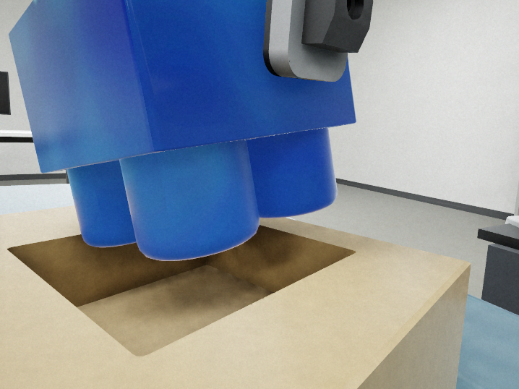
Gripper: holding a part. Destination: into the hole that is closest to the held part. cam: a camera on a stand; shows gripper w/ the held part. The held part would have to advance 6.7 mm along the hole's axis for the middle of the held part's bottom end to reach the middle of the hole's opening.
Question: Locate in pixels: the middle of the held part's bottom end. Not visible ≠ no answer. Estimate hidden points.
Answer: x=215, y=221

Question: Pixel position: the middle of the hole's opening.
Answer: x=189, y=250

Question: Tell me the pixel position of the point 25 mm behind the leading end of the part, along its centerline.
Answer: x=199, y=135

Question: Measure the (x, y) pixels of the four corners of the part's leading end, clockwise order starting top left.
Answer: x=73, y=245, x=227, y=199, x=353, y=198, x=187, y=272

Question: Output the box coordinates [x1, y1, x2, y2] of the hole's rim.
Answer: [5, 210, 358, 359]

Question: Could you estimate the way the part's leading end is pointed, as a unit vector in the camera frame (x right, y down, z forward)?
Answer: [0.16, 0.98, 0.11]

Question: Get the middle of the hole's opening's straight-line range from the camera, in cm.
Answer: 10.4 cm

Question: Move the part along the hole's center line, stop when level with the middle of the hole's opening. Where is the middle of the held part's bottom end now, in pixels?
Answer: x=214, y=244

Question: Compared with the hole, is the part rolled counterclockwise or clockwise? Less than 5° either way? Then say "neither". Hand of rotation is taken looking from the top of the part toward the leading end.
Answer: neither

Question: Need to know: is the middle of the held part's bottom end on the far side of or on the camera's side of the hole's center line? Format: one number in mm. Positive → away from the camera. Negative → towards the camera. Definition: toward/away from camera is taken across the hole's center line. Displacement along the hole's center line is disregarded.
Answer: 4

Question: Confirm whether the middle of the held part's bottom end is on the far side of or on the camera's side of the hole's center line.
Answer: far side

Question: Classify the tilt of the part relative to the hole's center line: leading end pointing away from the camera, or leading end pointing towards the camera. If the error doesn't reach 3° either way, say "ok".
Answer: towards

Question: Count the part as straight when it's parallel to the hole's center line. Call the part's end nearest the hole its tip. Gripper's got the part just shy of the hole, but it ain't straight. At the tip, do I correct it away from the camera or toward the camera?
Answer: Away

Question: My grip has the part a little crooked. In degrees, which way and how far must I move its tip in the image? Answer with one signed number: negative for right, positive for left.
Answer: 11°

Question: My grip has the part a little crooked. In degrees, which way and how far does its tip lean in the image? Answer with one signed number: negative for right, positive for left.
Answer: -11°

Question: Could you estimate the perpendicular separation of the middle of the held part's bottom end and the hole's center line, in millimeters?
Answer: 8
